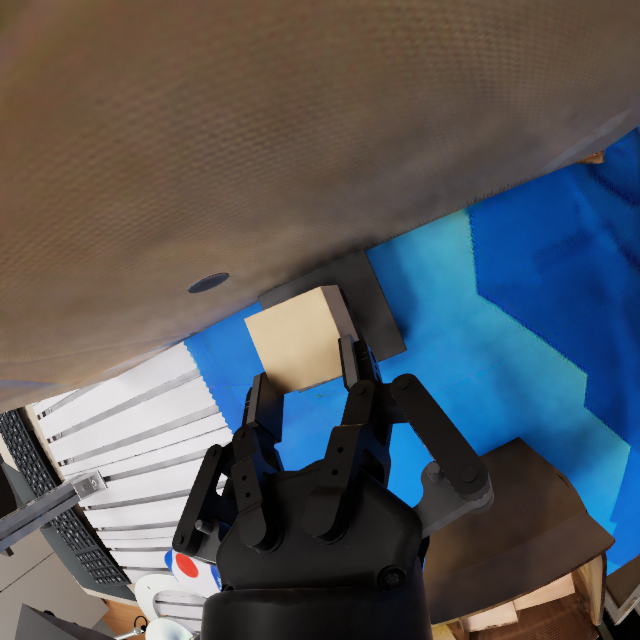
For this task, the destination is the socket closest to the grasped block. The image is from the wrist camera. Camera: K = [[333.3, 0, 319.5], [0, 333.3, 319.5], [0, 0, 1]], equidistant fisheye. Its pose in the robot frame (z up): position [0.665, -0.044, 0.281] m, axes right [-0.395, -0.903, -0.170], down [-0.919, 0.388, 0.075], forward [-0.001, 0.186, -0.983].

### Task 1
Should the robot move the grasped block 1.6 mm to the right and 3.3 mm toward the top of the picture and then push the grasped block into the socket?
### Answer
Not yet. That move goes the wrong way. Tilt the grasped block's rear end 4° to the right and 2° toward the top of the picture, pivoting on its leading end. Shift the grasped block 1.6 mm to the right and 3.3 mm toward the bottom of the picture. Then push it straight in.
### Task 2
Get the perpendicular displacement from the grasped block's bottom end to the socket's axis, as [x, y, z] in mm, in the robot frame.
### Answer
[-3.7, -0.2, 0.0]
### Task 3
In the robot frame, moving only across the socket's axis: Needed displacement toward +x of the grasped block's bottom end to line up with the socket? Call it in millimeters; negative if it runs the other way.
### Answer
-3.7
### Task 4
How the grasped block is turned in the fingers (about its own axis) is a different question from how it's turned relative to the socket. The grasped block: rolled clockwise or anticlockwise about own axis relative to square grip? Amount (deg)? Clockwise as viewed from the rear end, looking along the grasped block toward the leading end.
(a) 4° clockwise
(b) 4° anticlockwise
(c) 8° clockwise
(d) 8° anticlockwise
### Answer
a
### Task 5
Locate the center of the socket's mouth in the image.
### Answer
(324, 332)
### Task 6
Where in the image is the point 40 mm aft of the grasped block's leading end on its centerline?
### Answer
(301, 341)
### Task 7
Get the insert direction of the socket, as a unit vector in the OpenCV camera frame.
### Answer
[0.17, -0.07, 0.98]
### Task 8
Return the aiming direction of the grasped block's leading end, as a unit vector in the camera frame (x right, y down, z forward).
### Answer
[0.23, -0.12, 0.97]
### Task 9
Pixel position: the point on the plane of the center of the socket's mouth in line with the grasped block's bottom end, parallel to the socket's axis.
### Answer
(322, 328)
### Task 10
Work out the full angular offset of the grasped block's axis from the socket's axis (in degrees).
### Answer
4°
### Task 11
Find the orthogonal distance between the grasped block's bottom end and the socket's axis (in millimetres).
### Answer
3.7 mm
